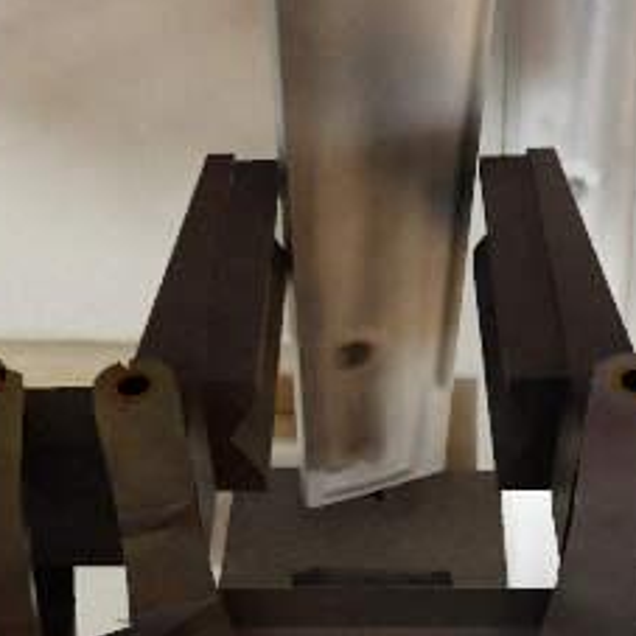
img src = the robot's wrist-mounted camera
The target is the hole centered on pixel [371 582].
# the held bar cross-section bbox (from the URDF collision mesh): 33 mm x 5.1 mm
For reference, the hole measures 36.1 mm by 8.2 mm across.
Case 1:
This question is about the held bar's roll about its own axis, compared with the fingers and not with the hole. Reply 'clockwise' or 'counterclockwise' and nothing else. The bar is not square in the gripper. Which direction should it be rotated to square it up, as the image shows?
clockwise
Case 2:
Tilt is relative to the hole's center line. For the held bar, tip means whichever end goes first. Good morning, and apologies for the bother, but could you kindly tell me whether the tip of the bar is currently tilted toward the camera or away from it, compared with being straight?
Away
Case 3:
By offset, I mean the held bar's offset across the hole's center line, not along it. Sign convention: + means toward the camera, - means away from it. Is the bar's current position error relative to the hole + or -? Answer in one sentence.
The error is -.
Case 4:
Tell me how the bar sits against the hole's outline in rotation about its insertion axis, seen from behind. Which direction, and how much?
Counterclockwise, 21 degrees
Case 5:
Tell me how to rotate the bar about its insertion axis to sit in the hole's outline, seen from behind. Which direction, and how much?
Clockwise, 21 degrees
